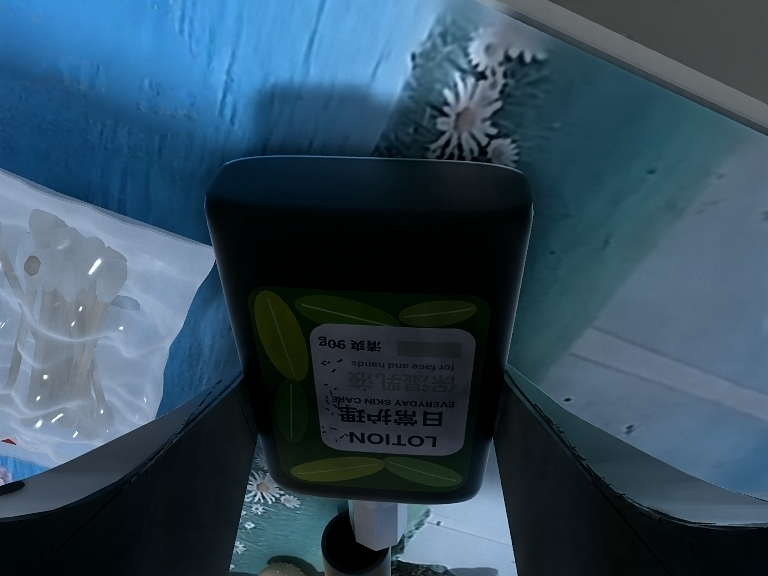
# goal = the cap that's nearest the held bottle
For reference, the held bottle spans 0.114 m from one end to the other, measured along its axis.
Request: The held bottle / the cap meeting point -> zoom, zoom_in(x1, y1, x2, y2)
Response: zoom_in(270, 376, 470, 576)
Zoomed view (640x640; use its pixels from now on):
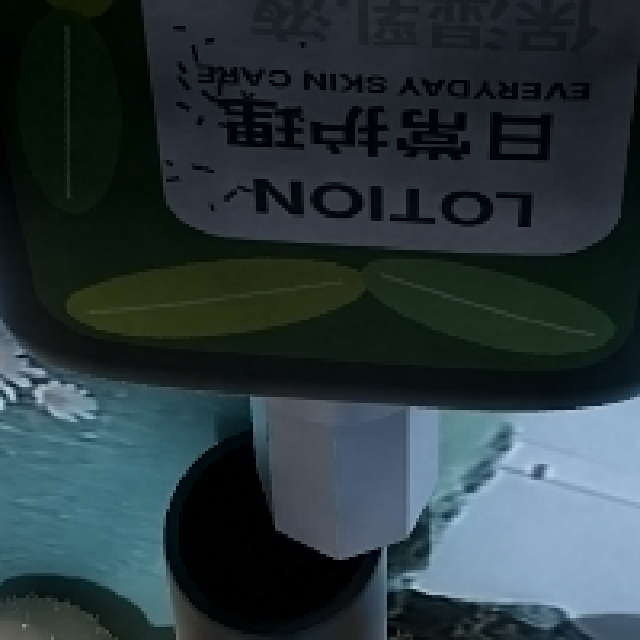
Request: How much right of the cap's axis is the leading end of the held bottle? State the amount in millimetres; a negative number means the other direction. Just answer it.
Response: +7.0
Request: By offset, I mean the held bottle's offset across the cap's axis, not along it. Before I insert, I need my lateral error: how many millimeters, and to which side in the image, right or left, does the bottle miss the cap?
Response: 7.0 mm, right
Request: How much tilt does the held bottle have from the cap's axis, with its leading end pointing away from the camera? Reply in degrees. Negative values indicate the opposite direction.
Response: 0
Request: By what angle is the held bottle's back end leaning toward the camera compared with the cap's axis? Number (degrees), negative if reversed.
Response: 0
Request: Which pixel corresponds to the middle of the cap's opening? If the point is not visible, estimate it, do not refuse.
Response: (274, 526)
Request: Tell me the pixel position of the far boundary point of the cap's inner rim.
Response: (271, 438)
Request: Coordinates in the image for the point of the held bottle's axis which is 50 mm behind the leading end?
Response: (337, 126)
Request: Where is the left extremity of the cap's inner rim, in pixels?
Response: (177, 533)
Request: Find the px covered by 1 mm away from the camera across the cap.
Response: 10.0
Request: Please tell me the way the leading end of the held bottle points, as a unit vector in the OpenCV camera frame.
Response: [0.01, 0.77, 0.64]
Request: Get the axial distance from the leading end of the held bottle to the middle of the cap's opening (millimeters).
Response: 9.4 mm
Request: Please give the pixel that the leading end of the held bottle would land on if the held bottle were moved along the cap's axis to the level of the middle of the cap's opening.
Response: (348, 524)
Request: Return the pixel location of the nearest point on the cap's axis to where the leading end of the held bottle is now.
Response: (270, 474)
